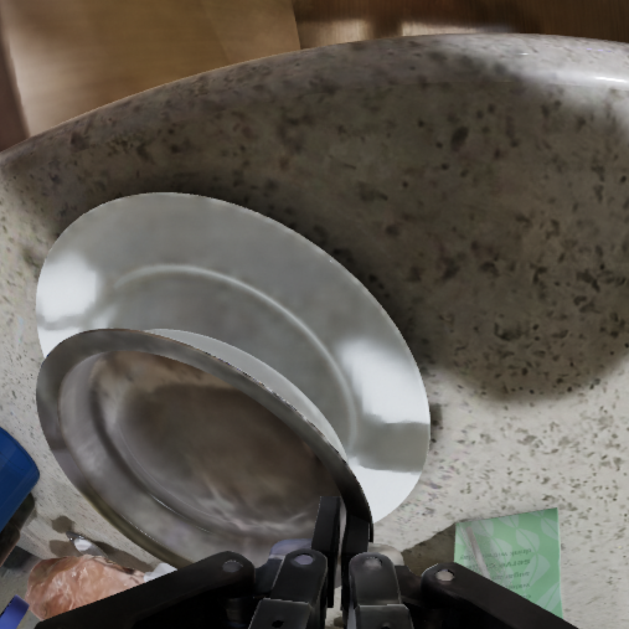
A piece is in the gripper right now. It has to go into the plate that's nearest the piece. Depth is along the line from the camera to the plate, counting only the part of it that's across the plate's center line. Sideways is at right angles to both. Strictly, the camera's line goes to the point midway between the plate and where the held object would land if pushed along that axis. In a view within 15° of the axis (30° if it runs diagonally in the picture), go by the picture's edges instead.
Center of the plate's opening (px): (196, 407)
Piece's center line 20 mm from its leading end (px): (188, 488)
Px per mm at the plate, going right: 2.0
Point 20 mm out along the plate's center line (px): (178, 435)
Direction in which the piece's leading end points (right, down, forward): [0.28, -0.55, 0.78]
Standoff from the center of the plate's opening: 37.0 mm
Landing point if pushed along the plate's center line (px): (245, 394)
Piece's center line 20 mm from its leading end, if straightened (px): (188, 490)
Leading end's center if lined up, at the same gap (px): (160, 461)
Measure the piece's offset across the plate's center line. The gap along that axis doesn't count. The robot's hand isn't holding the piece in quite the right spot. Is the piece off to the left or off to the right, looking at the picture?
It's off to the right.
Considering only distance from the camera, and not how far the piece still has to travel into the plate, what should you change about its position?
Move it farther from the camera
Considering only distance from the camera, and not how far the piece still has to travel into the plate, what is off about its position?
It is too close to the camera
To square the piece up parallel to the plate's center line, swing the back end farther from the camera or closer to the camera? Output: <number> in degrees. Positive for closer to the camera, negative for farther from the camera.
-4
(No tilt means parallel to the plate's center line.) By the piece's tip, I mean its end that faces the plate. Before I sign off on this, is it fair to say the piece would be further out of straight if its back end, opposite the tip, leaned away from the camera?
No
